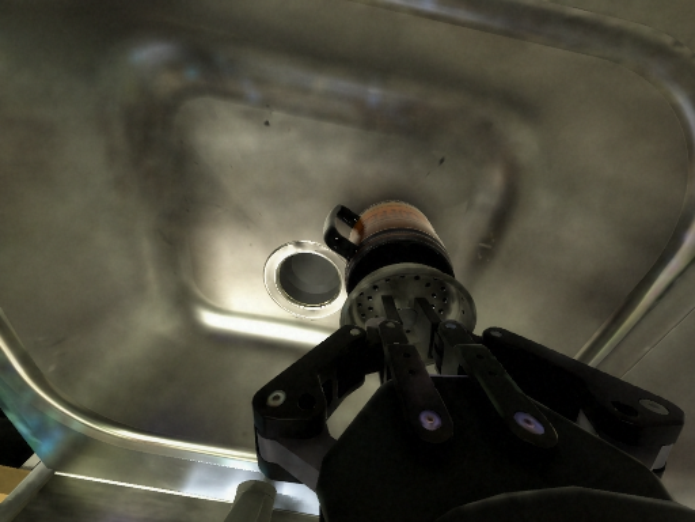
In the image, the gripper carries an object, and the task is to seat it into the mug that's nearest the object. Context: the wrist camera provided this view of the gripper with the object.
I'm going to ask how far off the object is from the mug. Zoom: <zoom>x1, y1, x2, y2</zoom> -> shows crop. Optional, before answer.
<zoom>320, 200, 500, 380</zoom>
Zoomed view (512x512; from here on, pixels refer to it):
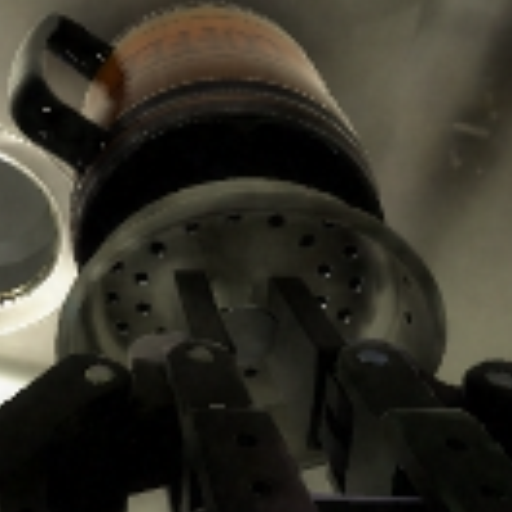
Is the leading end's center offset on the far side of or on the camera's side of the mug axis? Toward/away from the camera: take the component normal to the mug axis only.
camera's side
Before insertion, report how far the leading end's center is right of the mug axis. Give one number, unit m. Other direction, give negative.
-0.0010
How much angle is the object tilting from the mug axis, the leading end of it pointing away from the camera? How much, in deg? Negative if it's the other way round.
-4
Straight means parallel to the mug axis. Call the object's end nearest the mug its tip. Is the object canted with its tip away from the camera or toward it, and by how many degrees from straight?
Tip toward the camera, 4°
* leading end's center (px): (231, 288)
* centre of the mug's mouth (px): (228, 256)
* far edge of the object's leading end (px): (250, 377)
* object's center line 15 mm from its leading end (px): (240, 332)
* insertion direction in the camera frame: [0.07, -0.46, 0.89]
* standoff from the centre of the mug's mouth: 0.0225 m
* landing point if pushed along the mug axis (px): (220, 238)
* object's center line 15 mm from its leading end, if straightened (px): (239, 328)
